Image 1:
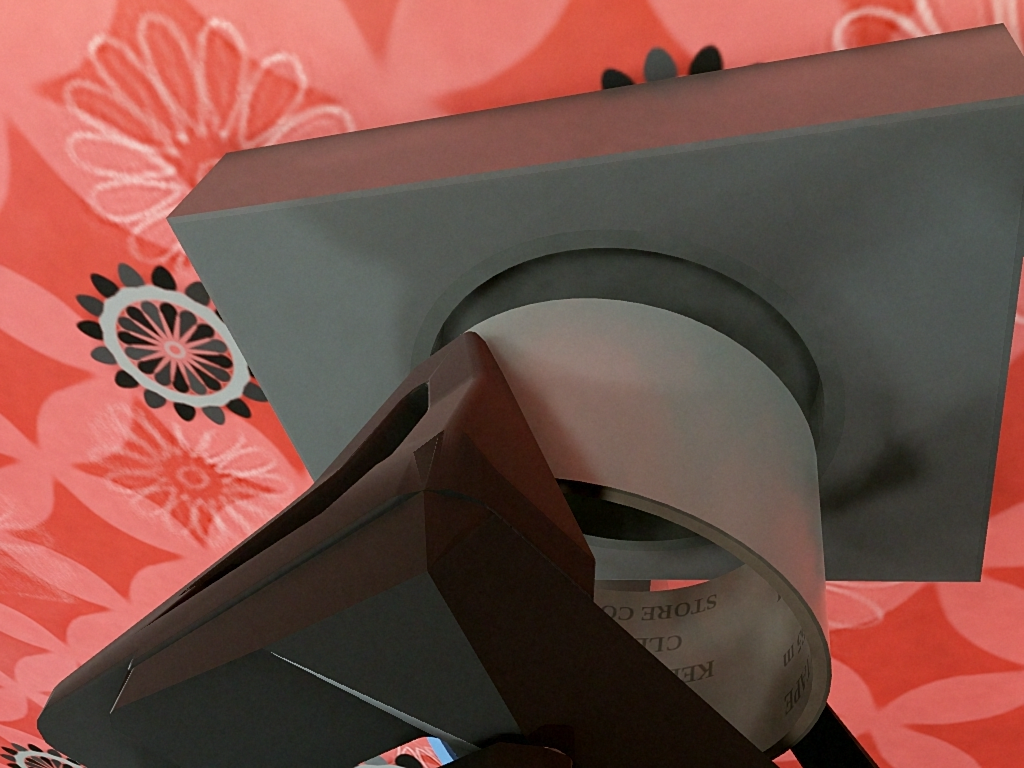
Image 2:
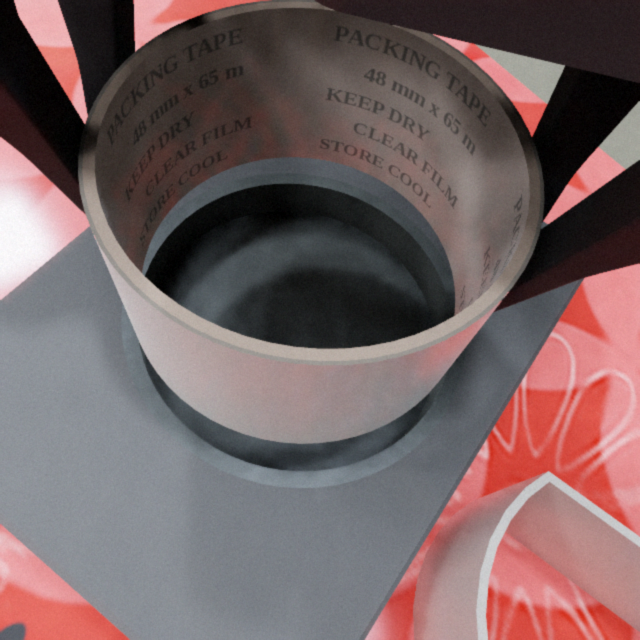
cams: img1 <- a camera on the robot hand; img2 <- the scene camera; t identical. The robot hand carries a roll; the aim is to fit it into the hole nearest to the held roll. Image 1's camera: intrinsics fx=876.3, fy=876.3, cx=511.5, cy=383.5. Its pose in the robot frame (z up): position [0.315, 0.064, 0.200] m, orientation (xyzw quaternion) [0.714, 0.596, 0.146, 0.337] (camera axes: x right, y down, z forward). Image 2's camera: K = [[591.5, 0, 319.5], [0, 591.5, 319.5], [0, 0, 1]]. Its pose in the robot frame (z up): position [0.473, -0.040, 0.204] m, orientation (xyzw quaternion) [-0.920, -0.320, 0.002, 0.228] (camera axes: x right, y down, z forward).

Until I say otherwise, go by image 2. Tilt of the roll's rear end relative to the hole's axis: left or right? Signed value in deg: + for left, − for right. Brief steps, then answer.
Leading end at (301, 278)
30 mm back along its center line: (312, 203)
If it were straight, that would be at (318, 206)
The difference has a component of 7.4 px left
At about 4.97 px/mm, that's 7.4 / 4.97 = 1.5 mm
Its rear end leans asin(1.5 / 30) = 3° that way, so its leading end points right
=> 3

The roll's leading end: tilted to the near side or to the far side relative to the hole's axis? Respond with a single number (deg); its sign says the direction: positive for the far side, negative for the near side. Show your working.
If it were straight, the roll would be seen about 30° from end-on
It's seen about 31° from end-on
Its rear end leans 31 - 30 = 1° to the far side, so its leading end points to the near side
=> -1
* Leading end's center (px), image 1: (603, 469)
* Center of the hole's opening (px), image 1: (617, 415)
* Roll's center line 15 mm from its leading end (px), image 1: (592, 523)
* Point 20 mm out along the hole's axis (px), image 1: (606, 482)
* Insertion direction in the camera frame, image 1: [0.19, -0.66, 0.73]
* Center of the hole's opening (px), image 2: (300, 311)
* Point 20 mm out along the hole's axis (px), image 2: (309, 276)
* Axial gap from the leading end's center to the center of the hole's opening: 17.8 mm
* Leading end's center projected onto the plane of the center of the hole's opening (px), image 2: (294, 309)
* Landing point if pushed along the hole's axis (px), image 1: (612, 410)
